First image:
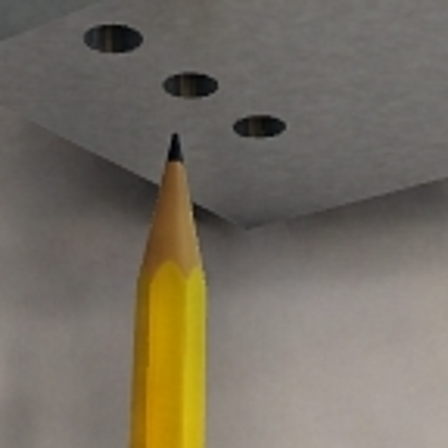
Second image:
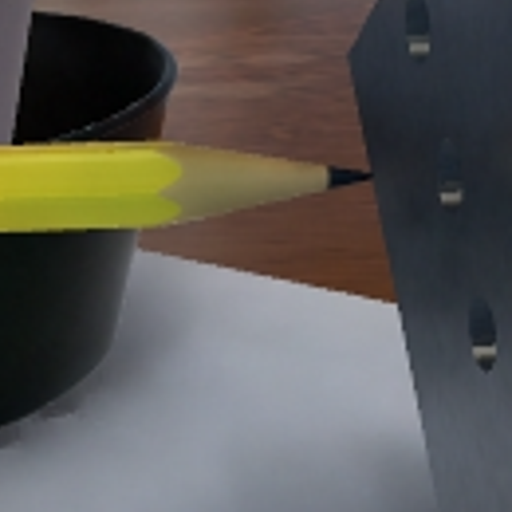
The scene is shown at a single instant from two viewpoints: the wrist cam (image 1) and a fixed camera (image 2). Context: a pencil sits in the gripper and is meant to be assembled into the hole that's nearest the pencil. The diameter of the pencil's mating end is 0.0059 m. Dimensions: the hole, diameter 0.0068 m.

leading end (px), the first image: (175, 132)
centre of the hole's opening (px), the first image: (190, 85)
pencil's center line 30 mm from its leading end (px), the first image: (167, 378)
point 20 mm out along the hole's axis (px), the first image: (189, 242)
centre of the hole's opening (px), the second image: (449, 176)
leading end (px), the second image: (373, 176)
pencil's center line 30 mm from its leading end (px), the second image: (37, 187)
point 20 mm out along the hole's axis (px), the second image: (227, 199)
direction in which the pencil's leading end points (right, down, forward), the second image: [0.99, -0.04, 0.11]
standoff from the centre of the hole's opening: 6.3 mm
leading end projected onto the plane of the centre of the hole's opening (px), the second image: (443, 169)
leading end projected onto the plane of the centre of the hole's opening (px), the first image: (176, 84)

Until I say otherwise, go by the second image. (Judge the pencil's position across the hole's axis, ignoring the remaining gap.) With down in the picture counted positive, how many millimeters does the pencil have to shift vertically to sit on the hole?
0.7 mm

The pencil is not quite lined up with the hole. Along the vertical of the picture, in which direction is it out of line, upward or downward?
Upward

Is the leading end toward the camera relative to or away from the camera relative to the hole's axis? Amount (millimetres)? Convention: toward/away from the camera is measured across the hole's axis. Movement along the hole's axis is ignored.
away, 1.6 mm

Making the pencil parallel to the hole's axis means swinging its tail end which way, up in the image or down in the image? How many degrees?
down, 4 degrees

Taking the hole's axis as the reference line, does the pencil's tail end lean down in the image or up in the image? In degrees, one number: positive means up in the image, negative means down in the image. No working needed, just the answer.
4

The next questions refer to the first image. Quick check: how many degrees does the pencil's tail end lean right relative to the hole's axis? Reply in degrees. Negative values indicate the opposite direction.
-1
